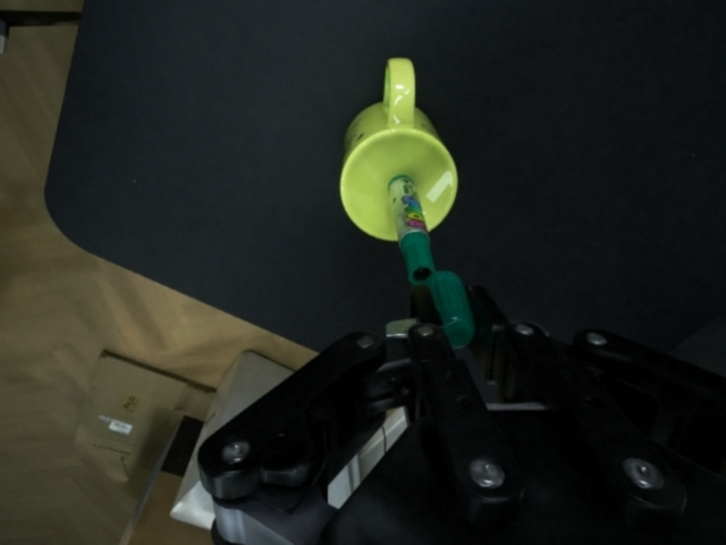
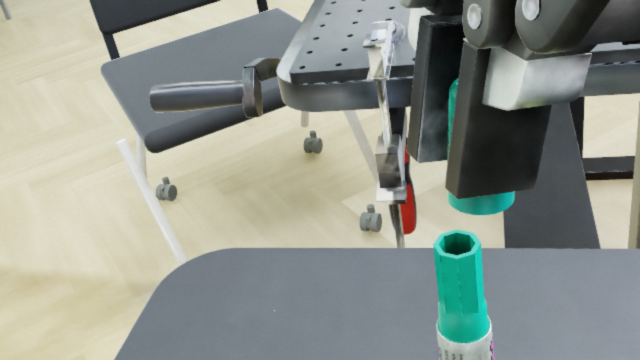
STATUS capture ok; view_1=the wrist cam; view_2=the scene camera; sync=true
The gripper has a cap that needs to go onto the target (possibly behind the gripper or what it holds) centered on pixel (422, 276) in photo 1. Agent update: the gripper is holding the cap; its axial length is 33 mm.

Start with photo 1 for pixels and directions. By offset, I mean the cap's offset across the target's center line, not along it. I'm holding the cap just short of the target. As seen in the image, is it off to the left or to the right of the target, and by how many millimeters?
To the right, 7 mm
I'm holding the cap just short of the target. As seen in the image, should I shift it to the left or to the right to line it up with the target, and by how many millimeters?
To the left, 7 mm
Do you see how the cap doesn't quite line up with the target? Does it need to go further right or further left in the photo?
It needs to go further left.
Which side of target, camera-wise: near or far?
Near.
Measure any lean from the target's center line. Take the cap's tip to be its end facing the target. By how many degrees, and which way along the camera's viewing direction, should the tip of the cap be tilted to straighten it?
4° toward the camera
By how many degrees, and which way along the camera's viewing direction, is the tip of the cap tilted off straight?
4° away from the camera
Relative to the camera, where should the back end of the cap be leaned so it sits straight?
Away from the camera
